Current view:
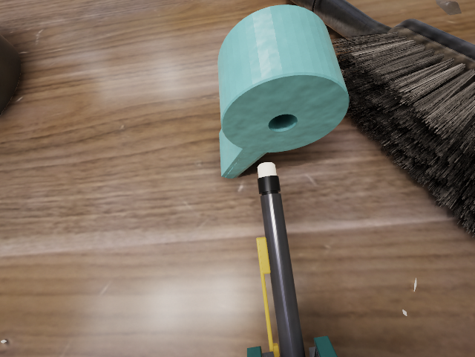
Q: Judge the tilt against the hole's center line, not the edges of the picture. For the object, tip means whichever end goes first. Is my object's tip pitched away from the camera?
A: No.
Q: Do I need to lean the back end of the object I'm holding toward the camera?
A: Yes.
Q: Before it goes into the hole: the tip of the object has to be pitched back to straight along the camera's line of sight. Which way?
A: Away from the lens
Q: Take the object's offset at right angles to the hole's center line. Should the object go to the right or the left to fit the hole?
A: It should go to the right.
